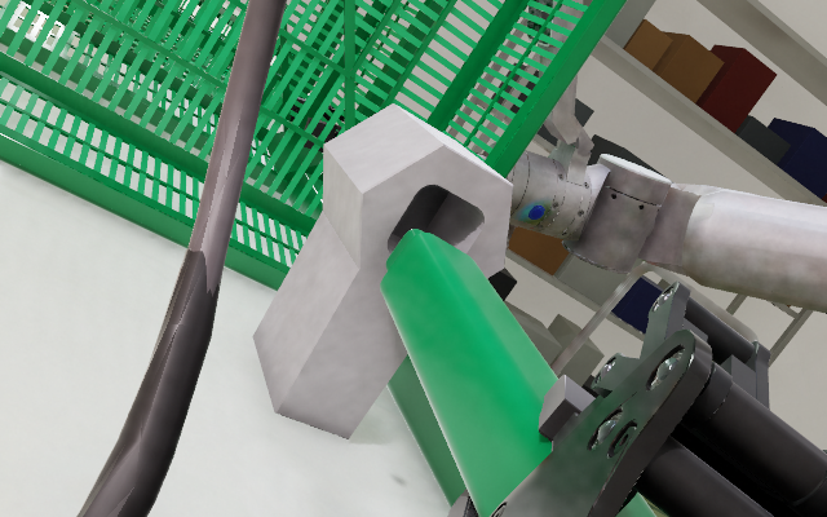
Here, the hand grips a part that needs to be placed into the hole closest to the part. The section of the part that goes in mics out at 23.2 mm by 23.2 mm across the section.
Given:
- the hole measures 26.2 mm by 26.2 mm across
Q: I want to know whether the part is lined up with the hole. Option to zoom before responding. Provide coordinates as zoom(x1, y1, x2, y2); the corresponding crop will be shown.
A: zoom(230, 120, 540, 430)
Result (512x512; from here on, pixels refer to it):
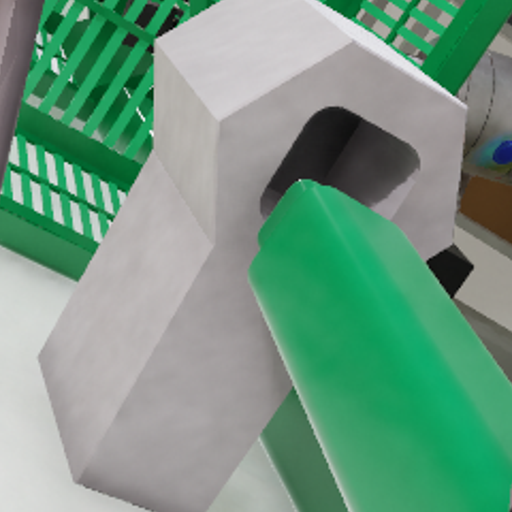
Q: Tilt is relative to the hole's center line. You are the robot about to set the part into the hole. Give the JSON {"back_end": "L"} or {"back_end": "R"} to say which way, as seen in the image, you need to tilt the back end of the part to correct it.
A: {"back_end": "R"}
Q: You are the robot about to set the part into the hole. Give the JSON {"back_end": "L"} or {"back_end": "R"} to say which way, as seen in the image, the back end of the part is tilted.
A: {"back_end": "L"}
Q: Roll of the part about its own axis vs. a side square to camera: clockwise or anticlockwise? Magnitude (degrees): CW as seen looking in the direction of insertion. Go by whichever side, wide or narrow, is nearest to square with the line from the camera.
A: Anticlockwise, 27°
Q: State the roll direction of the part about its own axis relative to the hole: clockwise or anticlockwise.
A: Clockwise
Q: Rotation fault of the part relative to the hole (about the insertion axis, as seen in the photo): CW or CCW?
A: CW
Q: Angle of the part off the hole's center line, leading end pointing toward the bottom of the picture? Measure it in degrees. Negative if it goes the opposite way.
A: 0
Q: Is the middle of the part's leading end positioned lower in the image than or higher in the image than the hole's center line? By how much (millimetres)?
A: Lower, 4.9 mm
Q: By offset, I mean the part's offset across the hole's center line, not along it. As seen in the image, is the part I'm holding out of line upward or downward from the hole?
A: downward
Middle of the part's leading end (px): (308, 227)
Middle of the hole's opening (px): (341, 185)
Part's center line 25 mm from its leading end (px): (343, 287)
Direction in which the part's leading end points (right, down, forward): [-0.23, -0.41, 0.88]
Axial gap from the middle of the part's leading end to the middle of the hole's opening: 5.8 mm
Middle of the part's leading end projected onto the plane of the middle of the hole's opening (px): (299, 215)
